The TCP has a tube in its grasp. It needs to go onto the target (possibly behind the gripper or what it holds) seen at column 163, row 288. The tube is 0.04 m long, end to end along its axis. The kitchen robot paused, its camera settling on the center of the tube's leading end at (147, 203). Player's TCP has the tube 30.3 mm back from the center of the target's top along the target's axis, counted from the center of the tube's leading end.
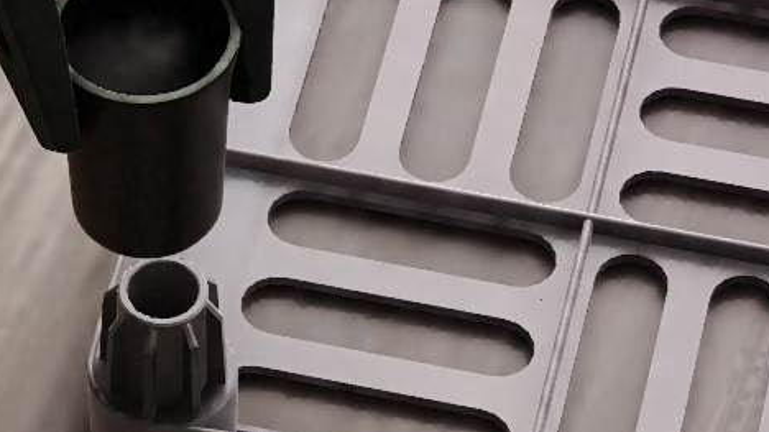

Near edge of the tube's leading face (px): (147, 263)
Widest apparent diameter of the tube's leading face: 151 px
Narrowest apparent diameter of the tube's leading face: 117 px
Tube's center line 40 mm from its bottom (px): (143, 28)
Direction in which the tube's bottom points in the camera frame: [0.04, 0.58, 0.81]
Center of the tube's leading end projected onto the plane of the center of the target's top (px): (148, 328)
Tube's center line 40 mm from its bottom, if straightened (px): (146, 24)

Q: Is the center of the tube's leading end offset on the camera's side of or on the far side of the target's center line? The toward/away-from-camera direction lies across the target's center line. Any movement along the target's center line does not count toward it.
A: Camera's side

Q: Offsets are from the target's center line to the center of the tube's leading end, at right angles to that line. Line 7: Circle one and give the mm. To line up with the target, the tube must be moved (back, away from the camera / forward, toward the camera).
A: Back, away from the camera, 7.8 mm
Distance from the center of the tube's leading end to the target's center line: 8.1 mm
